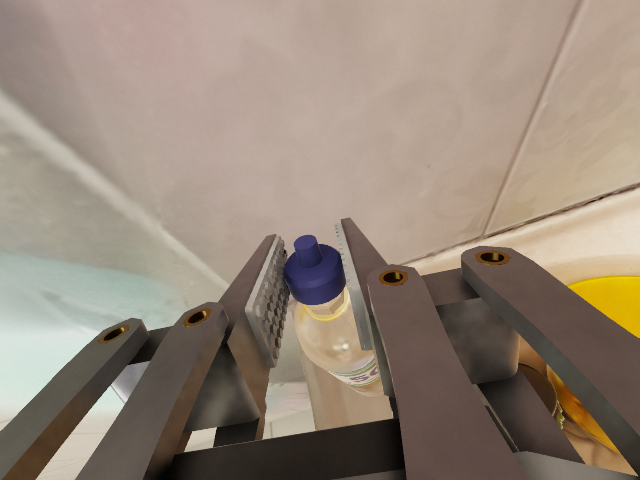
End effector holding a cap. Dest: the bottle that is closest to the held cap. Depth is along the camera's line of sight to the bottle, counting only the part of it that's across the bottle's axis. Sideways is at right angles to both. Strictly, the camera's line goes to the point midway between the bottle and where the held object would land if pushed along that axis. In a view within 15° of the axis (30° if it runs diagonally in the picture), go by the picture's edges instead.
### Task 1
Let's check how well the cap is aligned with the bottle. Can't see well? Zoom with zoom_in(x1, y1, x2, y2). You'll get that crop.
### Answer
zoom_in(250, 210, 380, 340)
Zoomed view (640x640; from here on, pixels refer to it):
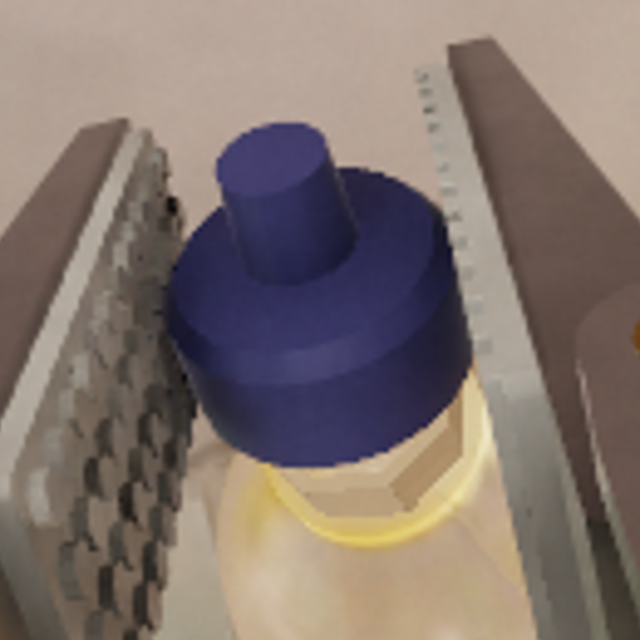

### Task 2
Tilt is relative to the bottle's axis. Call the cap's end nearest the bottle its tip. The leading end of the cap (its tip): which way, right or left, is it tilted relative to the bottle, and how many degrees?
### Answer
Left, 9°

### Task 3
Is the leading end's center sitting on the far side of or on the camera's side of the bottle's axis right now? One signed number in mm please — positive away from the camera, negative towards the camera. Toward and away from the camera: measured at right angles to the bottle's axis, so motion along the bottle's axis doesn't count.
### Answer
0.3

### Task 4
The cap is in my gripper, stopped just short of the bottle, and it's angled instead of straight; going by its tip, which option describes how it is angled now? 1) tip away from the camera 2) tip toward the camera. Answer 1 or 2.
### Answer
2

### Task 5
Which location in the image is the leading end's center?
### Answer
(334, 351)

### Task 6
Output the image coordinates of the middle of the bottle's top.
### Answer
(350, 391)

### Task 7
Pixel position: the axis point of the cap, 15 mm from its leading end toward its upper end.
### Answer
(292, 224)

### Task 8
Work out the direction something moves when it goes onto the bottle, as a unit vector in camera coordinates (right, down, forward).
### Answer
[0.27, 0.58, 0.77]

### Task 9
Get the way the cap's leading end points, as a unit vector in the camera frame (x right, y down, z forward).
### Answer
[0.22, 0.78, 0.59]

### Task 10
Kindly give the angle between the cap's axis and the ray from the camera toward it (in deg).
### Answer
45

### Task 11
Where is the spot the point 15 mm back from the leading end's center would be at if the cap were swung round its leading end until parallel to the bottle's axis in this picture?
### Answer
(281, 264)

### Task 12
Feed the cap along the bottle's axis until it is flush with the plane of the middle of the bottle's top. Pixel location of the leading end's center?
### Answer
(355, 385)
